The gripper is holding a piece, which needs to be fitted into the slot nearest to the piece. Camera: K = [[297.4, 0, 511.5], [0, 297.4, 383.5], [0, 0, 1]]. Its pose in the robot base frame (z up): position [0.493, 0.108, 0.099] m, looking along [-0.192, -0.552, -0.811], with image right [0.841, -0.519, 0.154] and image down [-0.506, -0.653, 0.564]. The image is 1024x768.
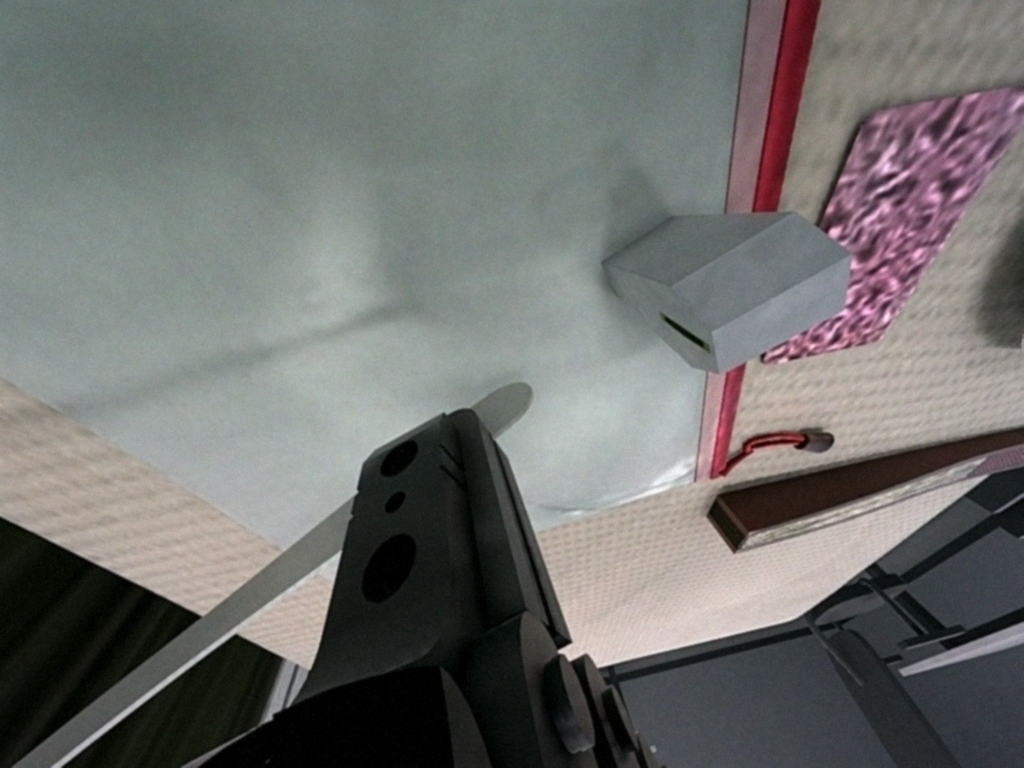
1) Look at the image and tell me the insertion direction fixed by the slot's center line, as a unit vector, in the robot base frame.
[1.00, 0.00, 0.00]

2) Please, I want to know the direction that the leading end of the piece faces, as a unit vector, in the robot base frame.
[0.93, -0.12, -0.35]

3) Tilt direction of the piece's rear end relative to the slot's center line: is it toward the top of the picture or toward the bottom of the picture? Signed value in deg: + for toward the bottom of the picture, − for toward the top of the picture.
8

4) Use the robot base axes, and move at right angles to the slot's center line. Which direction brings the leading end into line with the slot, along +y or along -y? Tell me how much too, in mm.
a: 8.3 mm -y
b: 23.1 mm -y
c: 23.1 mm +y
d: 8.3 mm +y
a

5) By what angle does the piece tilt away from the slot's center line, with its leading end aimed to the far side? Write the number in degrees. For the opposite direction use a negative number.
20

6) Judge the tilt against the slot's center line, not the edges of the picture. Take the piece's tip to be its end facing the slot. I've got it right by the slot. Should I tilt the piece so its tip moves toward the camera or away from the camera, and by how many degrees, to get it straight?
Tip toward the camera, 20°

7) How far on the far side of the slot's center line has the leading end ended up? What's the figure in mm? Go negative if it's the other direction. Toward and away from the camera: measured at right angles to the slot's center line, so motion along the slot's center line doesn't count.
-5.2

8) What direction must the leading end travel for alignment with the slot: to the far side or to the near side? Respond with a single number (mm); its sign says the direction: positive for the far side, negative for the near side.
5.2

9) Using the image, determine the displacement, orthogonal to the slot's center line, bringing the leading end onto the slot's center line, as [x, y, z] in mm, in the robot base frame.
[0.0, -8.3, 0.1]

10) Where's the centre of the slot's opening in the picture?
(682, 331)

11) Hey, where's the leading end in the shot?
(529, 386)

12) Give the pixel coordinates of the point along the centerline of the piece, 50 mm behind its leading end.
(336, 534)

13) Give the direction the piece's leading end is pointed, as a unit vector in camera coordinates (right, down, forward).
[0.79, -0.59, 0.17]

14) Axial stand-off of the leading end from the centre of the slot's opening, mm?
35.1 mm

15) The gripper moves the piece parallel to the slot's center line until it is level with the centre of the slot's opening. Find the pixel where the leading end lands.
(674, 301)
